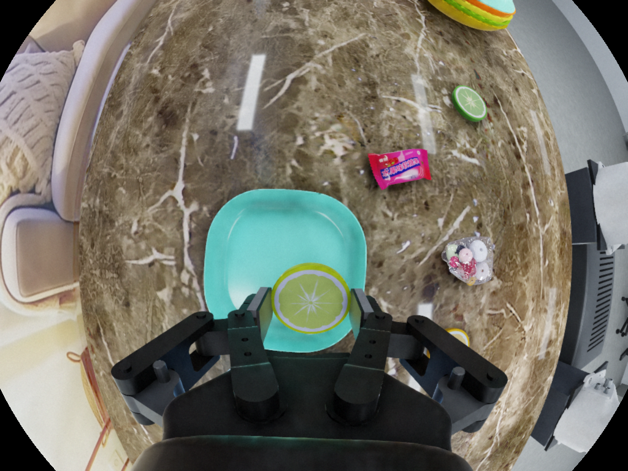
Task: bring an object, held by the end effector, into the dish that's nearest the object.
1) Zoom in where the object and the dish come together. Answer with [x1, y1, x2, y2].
[130, 110, 490, 470]
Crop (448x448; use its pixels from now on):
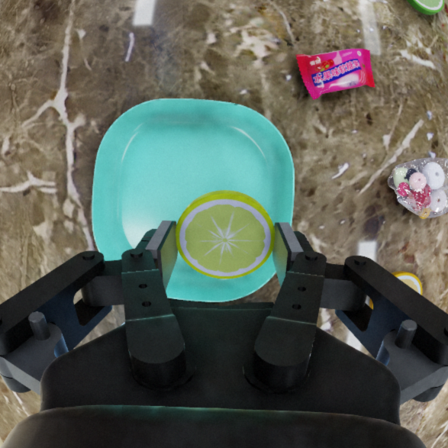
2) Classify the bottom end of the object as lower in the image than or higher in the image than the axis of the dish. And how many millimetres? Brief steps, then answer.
Leading end at (225, 232), dish at (188, 203)
Gap along the axis ≈ 28.1 mm
Pushed straight in, it lands at (225, 223)
Its miss has a component of 20.5 px down in the image
Scale that way ≈ 1.57 px/mm
Offset = 20.5 / 1.57 = 13.1 mm
Answer: Lower, 13.1 mm
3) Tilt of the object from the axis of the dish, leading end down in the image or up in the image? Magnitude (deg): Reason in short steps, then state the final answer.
Leading end at (225, 232)
10 mm back along its center line: (224, 242)
If it were straight, that would be at (225, 236)
The difference has a component of 6.2 px down in the image
At about 1.91 px/mm, that's 6.2 / 1.91 = 3.2 mm
Its rear end leans asin(3.2 / 10) = 19° that way, so its leading end points up in the image
Answer: Up, 19°
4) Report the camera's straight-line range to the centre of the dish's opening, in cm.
19.0 cm
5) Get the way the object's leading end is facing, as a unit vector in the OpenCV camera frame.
[0.01, -0.27, 0.96]
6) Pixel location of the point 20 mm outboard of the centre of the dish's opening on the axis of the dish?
(183, 206)
